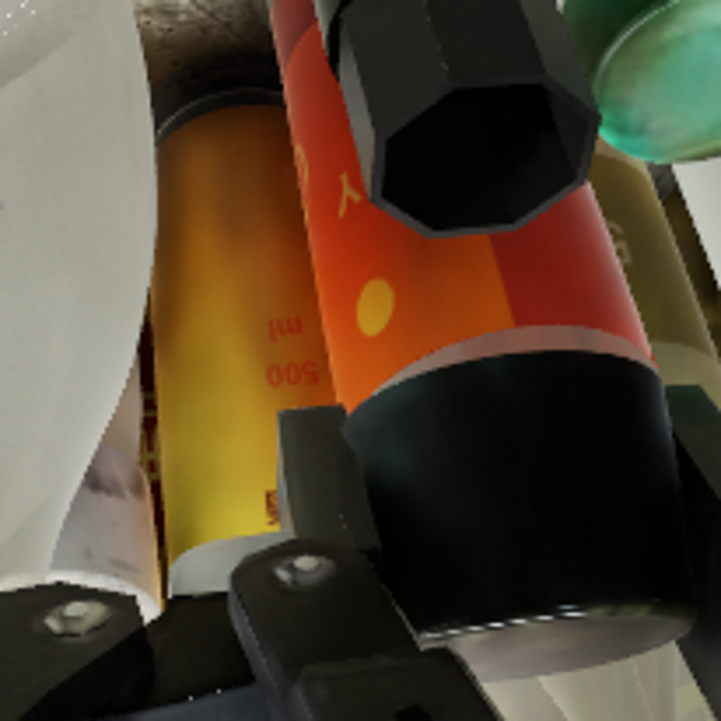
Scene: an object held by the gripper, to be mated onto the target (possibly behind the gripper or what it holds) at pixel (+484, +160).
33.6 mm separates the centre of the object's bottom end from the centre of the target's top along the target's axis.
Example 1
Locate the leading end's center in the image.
(501, 412)
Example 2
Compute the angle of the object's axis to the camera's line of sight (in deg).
71.2°
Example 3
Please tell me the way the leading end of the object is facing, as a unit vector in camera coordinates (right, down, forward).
[-0.06, -0.92, 0.39]
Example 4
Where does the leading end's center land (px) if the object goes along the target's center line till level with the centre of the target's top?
(437, 174)
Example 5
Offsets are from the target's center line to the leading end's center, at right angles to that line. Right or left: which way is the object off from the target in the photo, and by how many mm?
Left, 5.7 mm
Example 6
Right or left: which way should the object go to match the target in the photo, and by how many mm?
Right, 5.7 mm
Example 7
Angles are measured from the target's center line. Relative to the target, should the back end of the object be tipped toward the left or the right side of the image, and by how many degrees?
Toward the right side, 6.3 degrees
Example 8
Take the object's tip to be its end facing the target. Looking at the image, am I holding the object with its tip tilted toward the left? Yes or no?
No
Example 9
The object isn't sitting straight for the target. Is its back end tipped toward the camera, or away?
Away
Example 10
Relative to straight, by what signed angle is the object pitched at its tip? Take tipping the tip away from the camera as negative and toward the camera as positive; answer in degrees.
+12.7°
